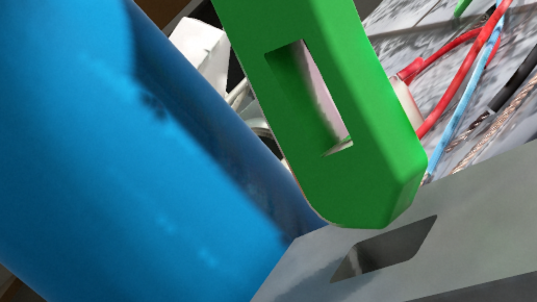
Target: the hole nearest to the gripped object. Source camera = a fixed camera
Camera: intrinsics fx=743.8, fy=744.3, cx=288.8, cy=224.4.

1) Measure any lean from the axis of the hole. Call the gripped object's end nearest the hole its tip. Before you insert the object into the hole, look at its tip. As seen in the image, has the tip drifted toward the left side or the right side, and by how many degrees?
The left side, 18 degrees
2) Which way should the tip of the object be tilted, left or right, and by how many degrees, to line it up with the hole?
Right, 18 degrees
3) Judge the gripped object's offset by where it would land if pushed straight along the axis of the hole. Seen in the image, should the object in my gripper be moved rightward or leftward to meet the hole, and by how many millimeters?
Leftward, 4.0 mm
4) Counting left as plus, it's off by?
-4.0 mm
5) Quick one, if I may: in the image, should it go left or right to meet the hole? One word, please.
left
